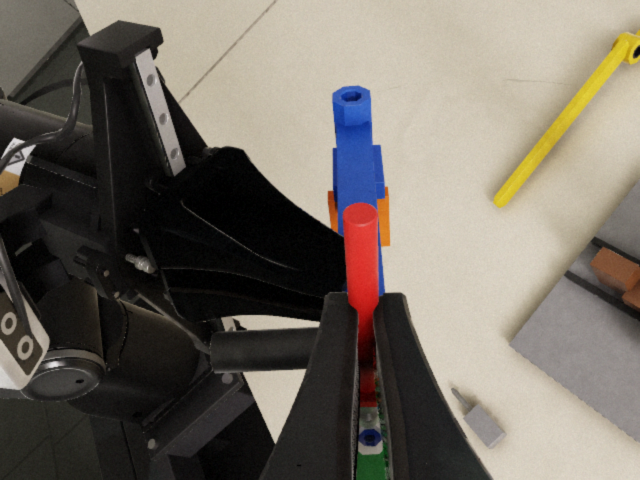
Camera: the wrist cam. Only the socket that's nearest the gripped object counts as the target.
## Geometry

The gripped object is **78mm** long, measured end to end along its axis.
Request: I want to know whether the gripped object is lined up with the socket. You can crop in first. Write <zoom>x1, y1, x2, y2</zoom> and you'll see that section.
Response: <zoom>310, 350, 430, 470</zoom>
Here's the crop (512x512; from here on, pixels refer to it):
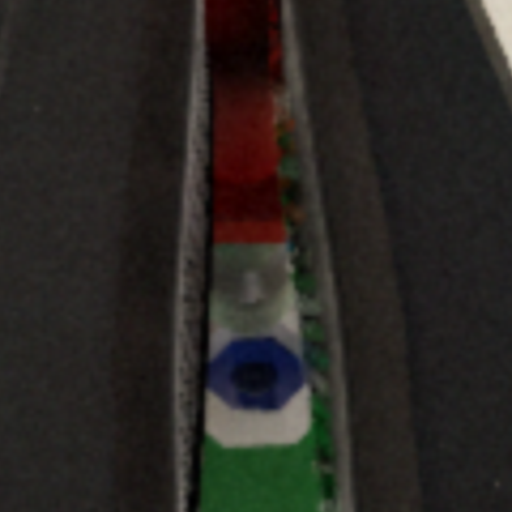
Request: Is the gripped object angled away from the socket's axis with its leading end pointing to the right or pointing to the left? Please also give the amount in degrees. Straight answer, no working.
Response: left, 1°
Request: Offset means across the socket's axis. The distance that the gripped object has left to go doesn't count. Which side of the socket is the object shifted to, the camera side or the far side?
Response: The far side, 1.8 mm.
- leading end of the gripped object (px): x=247, y=315
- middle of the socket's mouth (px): x=255, y=364
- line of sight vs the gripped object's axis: 28°
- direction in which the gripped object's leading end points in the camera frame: [0.07, 0.71, 0.70]
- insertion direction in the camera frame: [0.09, 0.70, 0.71]
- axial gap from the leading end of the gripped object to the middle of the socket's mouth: 3.0 mm
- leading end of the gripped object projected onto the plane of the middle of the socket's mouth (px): x=249, y=338
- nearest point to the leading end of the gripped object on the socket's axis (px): x=253, y=341
